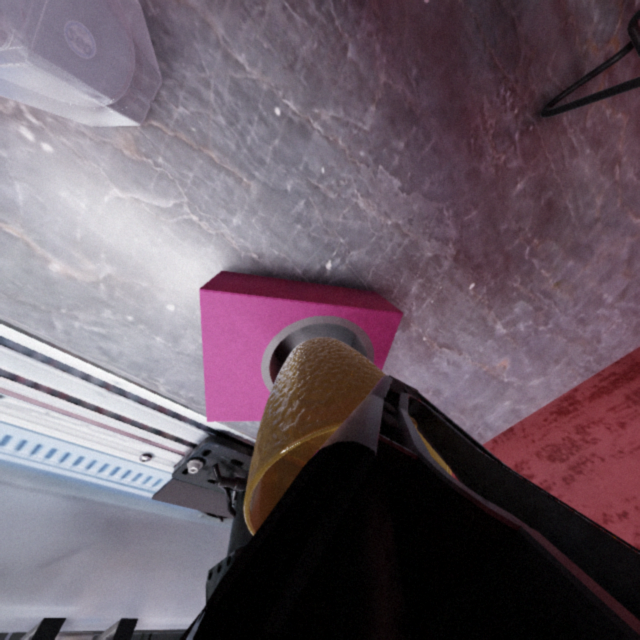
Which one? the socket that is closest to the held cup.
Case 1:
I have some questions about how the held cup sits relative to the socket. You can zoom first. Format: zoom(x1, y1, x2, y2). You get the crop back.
zoom(200, 270, 420, 490)
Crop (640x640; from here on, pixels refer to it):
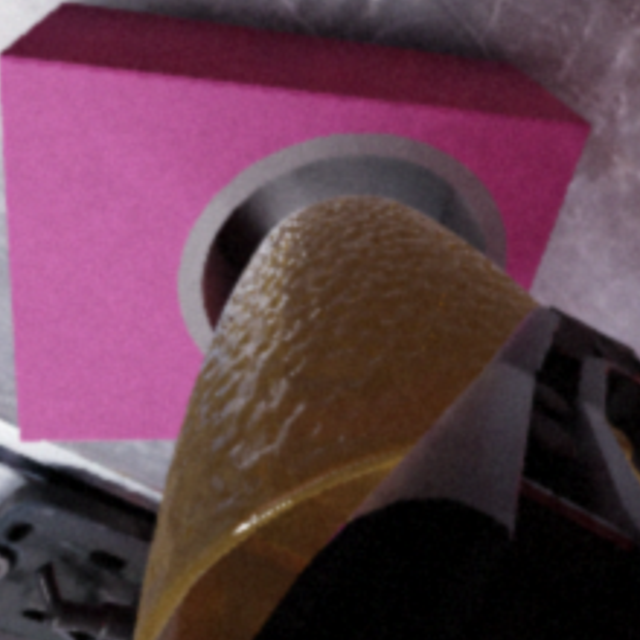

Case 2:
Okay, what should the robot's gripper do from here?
Tilt the held cup's tail end 5 deg away from the camera, pivoting on its leading end. Then guide it straight in.

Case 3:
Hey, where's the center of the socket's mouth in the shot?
[349, 283]

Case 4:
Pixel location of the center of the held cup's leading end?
[350, 286]

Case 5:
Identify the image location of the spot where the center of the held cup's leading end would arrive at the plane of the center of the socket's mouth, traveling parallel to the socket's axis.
[348, 278]

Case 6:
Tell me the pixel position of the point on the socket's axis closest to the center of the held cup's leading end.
[351, 291]
